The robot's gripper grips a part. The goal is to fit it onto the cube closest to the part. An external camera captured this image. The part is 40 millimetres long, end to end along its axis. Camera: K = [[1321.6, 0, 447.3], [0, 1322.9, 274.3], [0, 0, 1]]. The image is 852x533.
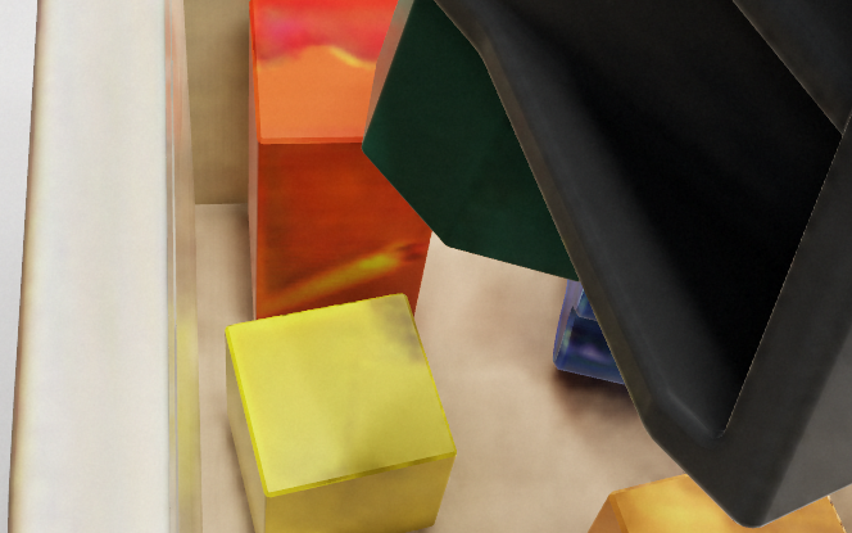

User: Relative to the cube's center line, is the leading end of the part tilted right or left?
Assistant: Left
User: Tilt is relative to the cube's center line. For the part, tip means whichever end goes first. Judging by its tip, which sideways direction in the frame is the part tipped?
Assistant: Left
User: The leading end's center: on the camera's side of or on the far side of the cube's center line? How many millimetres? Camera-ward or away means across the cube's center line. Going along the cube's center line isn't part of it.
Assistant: Far side, 4 mm
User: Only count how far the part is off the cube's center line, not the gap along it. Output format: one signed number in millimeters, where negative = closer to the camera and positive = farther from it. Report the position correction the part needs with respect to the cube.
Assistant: -4
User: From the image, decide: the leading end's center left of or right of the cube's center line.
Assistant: Right
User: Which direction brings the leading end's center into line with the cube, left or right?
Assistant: Left
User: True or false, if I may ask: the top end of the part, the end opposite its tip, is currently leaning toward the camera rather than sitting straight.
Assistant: False
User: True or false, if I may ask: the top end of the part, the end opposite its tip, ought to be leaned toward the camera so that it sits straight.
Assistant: True
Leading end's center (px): (520,149)
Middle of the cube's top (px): (339,387)
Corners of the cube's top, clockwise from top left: (222,323), (406,289), (460,454), (264,498)
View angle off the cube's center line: 28°
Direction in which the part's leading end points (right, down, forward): [-0.30, 0.62, 0.73]
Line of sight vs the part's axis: 50°
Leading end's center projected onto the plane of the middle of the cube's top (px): (453,386)
